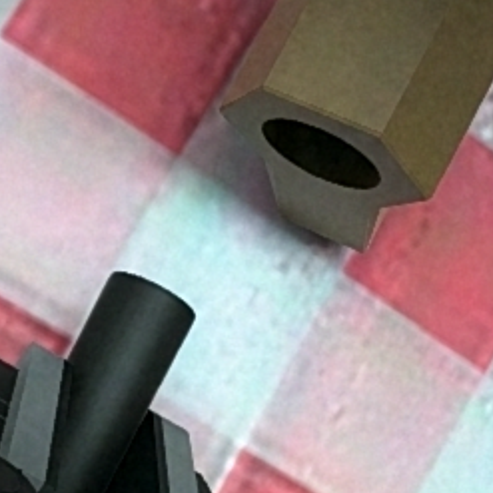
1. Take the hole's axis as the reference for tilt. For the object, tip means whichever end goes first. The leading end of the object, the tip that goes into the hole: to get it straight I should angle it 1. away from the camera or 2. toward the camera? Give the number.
2
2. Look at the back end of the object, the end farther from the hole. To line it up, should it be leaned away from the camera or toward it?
Away
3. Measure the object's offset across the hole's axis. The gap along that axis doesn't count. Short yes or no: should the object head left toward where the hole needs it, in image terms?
No
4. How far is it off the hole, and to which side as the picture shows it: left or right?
12.6 mm to the left
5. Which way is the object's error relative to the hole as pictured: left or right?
Left
